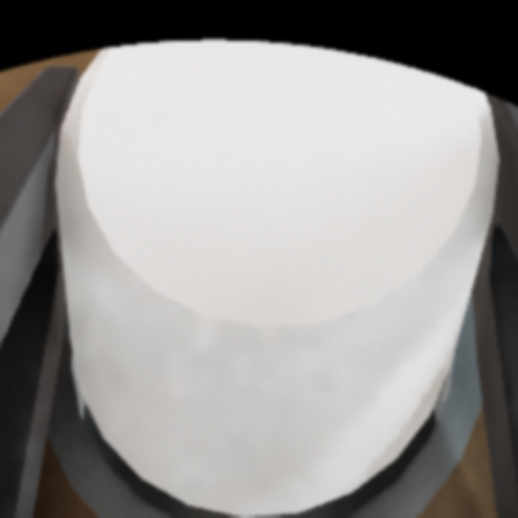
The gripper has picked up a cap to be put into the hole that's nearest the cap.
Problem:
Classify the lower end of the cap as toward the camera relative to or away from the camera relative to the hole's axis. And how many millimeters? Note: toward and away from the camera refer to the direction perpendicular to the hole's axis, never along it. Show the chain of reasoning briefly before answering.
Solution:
Lower end at (266, 300), hole at (266, 326)
Gap along the axis ≈ 5.0 mm
Pushed straight in, it lands at (264, 329)
Its miss has a component of 2.6 px toward the camera
Scale that way ≈ 9.8 px/mm
Offset = 2.6 / 9.8 = 0.3 mm
Answer: Toward, 0.3 mm
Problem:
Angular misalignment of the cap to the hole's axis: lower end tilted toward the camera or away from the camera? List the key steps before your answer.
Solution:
Lower end at (266, 300)
20 mm back along its center line: (275, 187)
If it were straight, that would be at (273, 171)
The difference has a component of 15.1 px toward the camera
At about 10.11 px/mm, that's 15.1 / 10.11 = 1.5 mm
Its upper end leans asin(1.5 / 20) = 4° that way, so its lower end points away from the camera
Answer: Away
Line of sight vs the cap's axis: 26°
